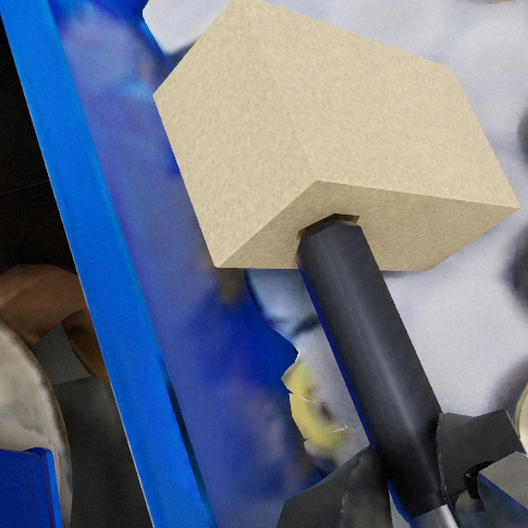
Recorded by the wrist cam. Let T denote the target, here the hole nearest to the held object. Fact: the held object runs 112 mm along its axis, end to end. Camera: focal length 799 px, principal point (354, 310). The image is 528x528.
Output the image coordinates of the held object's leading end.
(324, 234)

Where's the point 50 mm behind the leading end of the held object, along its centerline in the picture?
(409, 436)

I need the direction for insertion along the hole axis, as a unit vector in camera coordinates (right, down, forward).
[-0.37, -0.89, 0.29]

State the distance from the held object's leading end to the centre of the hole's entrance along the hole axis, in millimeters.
1.2 mm

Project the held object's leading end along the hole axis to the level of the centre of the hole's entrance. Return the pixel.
(322, 230)

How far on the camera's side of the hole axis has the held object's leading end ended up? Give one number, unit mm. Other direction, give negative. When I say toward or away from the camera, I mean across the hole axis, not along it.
1.9

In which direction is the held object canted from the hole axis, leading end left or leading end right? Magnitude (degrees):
left, 1 deg

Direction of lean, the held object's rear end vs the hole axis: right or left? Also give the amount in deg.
right, 1 deg

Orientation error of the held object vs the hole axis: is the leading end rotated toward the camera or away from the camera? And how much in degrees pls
away, 1 deg
